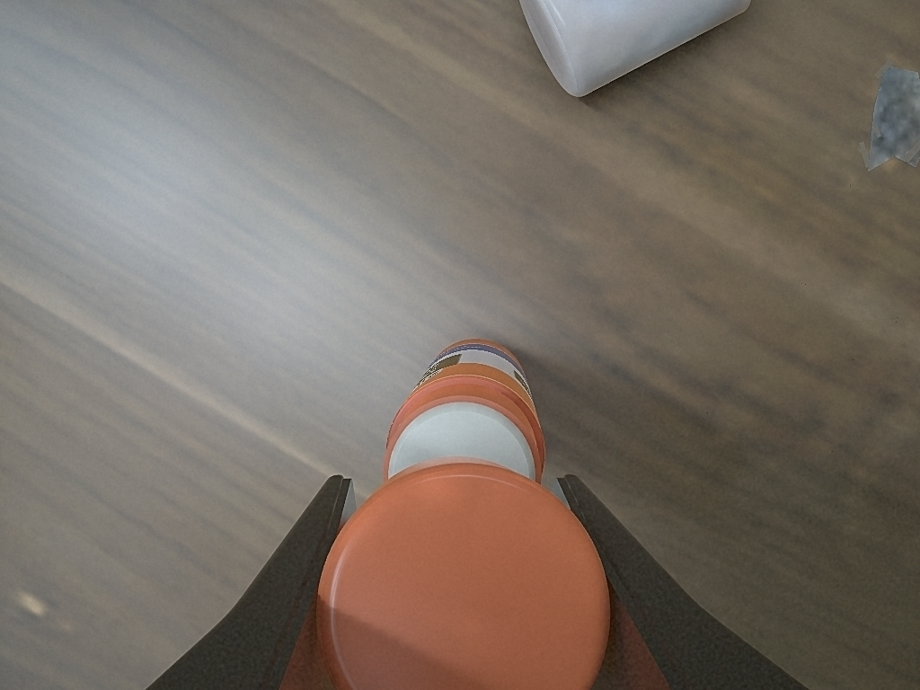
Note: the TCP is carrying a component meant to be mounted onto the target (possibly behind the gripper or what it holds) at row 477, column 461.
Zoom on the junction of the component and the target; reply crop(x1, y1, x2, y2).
crop(200, 160, 730, 690)
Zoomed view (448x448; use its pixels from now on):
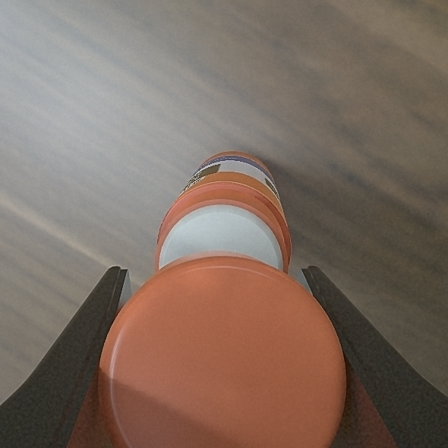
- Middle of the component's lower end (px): (216, 348)
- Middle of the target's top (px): (220, 268)
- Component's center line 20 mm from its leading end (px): (221, 376)
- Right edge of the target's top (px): (283, 269)
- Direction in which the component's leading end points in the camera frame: [-0.03, 0.11, 0.99]
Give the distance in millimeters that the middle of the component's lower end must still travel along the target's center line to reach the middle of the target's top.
Can't tell exactly from nearly end-on: about 25 to 39 mm. A look from the side would help.
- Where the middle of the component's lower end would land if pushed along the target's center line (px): (224, 289)
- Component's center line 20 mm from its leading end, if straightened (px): (208, 411)
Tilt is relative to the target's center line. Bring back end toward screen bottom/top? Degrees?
Toward screen bottom, 11.1°
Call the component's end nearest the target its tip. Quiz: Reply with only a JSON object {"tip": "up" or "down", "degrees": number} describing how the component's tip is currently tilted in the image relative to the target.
{"tip": "down", "degrees": 11.1}
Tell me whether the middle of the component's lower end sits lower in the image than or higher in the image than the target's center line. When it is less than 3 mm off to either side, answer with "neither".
Lower
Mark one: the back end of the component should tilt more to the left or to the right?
left
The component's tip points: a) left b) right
a
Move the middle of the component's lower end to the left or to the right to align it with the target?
Left
